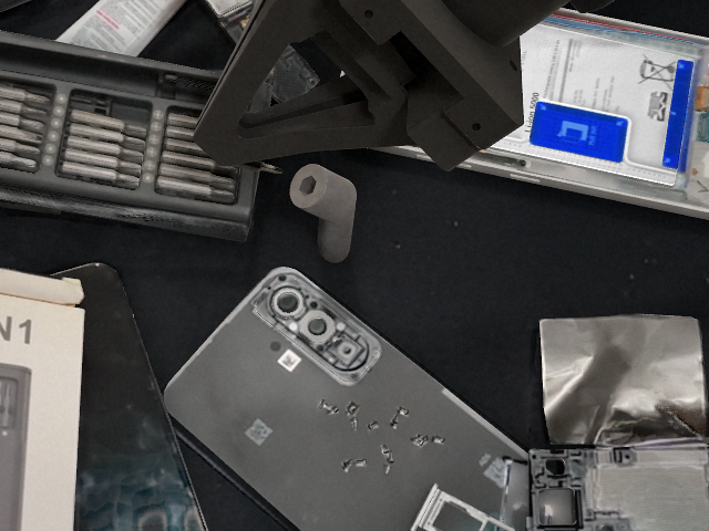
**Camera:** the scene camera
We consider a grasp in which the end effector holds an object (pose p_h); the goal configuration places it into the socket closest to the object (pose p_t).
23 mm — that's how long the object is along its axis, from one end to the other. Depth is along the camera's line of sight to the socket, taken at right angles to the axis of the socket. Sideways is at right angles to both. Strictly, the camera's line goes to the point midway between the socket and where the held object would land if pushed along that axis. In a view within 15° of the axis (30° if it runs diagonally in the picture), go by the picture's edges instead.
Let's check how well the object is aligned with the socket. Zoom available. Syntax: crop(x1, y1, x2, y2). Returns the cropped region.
crop(220, 120, 350, 250)
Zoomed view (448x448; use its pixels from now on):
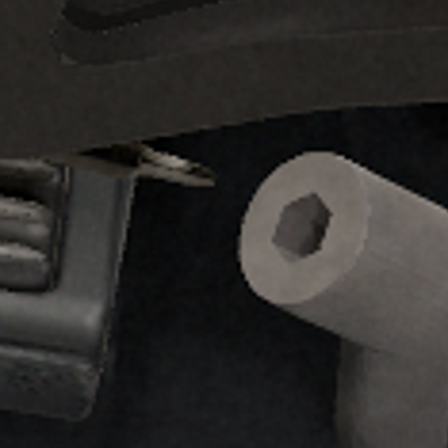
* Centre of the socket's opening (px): (301, 228)
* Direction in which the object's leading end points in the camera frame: [0.81, 0.19, 0.55]
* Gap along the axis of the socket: 18.0 mm
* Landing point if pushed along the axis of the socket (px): (329, 236)
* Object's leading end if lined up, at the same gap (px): (185, 171)
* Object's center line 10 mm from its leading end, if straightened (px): (145, 146)
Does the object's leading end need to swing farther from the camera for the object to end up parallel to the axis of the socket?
Yes
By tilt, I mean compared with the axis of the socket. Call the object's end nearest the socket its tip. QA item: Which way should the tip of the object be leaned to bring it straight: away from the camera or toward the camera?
The tip should be leaned 15° away from the camera.
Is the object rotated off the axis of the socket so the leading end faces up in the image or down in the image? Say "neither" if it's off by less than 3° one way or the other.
Up
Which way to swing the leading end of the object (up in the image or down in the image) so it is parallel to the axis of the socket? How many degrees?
Down, 10°
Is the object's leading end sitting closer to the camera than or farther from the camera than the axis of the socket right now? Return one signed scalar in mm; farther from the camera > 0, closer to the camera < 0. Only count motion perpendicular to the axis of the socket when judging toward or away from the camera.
-4.0
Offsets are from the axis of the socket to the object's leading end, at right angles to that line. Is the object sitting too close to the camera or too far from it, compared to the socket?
Too close
